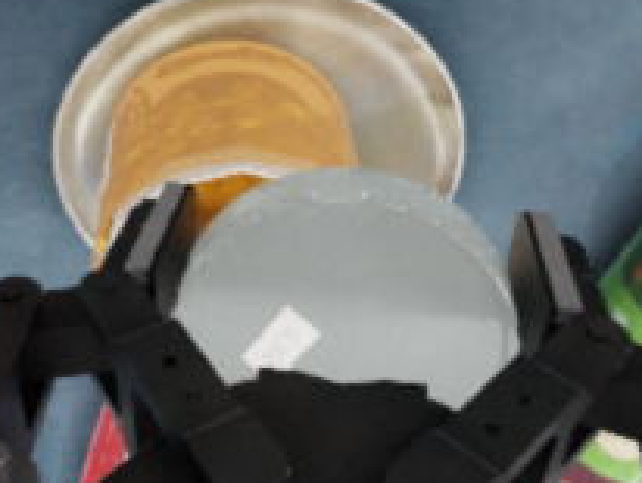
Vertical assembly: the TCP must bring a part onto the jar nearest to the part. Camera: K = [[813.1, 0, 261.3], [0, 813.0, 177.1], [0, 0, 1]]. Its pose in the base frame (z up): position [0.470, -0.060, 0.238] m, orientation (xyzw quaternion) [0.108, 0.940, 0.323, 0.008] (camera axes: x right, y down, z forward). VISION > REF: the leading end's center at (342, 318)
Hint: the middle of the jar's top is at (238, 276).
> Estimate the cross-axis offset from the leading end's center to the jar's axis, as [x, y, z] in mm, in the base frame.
[27.3, 2.7, 0.0]
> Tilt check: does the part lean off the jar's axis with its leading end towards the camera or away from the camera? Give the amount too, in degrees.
15 degrees away
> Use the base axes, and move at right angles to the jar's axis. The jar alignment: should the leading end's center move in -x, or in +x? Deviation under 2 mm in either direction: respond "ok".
+x
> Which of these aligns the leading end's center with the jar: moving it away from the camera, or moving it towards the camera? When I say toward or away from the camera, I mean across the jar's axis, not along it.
away
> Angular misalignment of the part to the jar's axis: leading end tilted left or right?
right
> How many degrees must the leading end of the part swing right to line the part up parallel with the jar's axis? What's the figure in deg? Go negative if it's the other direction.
-9
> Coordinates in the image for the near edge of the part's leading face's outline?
(337, 166)
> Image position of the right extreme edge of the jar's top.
(372, 262)
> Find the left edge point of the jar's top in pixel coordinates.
(104, 291)
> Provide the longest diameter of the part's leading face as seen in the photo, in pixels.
333
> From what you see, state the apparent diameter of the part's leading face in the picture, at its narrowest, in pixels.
279
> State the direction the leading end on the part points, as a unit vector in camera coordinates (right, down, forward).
[0.12, -0.40, 0.91]
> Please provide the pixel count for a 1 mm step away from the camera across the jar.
2.5
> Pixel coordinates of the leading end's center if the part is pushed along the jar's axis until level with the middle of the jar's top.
(330, 252)
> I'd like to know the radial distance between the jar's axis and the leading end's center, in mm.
27
